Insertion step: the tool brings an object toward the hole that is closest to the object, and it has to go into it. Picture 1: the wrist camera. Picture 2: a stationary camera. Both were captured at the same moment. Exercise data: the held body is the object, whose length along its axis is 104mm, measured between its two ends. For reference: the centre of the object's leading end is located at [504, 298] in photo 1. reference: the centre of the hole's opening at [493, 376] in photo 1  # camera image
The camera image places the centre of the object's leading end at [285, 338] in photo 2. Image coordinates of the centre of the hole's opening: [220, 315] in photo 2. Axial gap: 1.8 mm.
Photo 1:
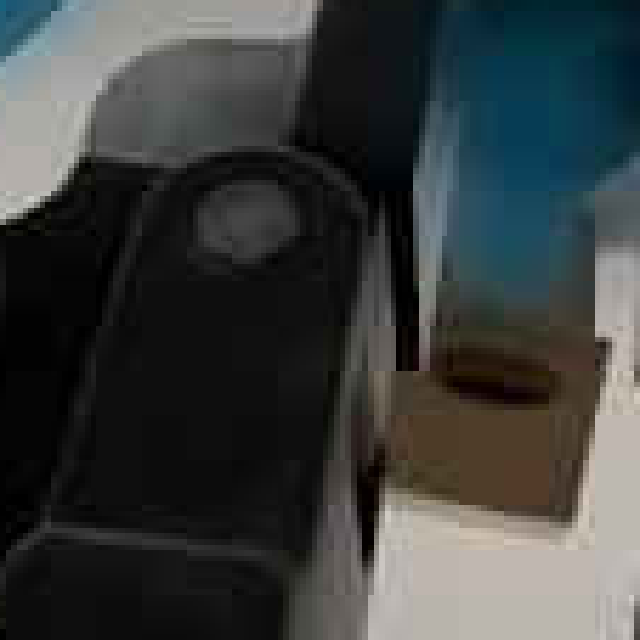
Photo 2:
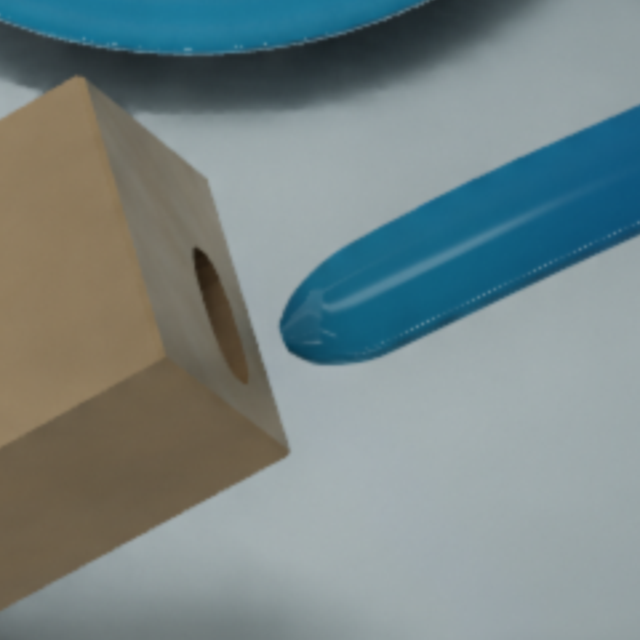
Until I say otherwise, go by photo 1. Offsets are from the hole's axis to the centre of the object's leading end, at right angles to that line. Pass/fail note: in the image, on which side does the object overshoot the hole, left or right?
Right

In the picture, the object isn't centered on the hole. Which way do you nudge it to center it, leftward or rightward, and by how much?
Leftward, 1 mm

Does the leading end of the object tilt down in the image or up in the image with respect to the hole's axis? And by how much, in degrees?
5° down

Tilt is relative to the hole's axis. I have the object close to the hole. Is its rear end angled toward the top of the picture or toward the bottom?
Top

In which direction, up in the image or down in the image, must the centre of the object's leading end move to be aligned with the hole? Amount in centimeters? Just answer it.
0.9 cm down

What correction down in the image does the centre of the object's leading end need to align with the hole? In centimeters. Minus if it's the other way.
0.9

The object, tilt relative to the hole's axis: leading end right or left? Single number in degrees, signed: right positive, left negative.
-1
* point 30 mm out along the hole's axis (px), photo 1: [494, 336]
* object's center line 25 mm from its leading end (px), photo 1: [512, 234]
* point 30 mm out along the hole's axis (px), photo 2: [515, 152]
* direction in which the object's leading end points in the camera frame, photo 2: [-0.87, 0.42, 0.24]
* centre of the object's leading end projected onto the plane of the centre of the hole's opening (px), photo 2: [267, 347]
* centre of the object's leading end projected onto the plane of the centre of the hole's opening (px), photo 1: [504, 301]
